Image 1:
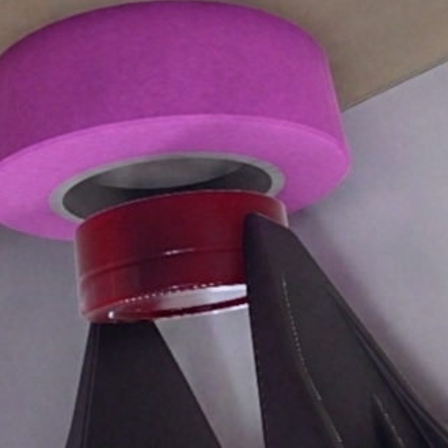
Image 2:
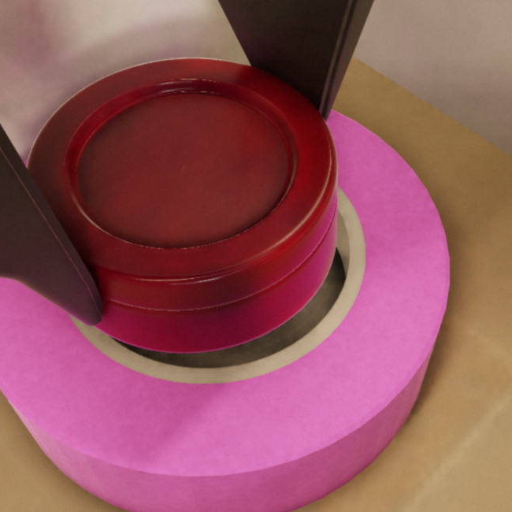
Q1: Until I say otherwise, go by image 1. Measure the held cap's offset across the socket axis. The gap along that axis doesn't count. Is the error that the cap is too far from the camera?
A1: No
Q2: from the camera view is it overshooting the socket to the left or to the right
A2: to the right
